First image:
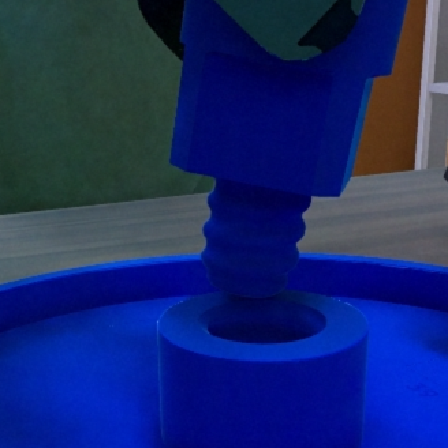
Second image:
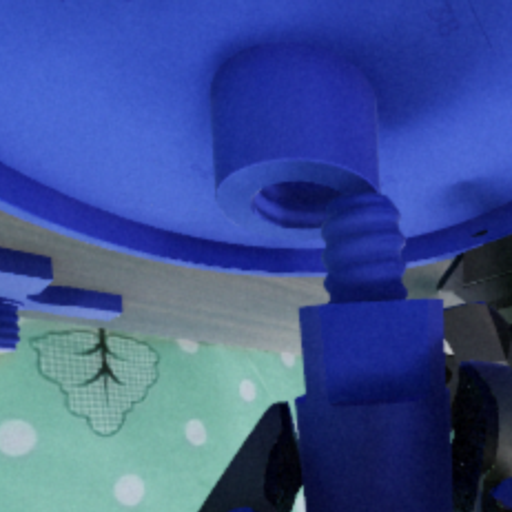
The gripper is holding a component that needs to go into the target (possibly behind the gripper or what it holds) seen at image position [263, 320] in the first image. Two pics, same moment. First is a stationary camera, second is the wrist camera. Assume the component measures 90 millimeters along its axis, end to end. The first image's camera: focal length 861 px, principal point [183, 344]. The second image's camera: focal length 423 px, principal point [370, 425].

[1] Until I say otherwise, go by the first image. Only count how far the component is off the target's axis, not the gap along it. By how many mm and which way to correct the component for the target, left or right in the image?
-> 4.1 mm right

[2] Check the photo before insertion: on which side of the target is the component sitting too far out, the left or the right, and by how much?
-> The left, 4.1 mm

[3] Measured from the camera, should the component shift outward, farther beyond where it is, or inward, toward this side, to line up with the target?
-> Inward

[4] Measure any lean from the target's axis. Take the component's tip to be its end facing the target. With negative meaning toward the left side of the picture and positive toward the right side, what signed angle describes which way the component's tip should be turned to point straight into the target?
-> +10°
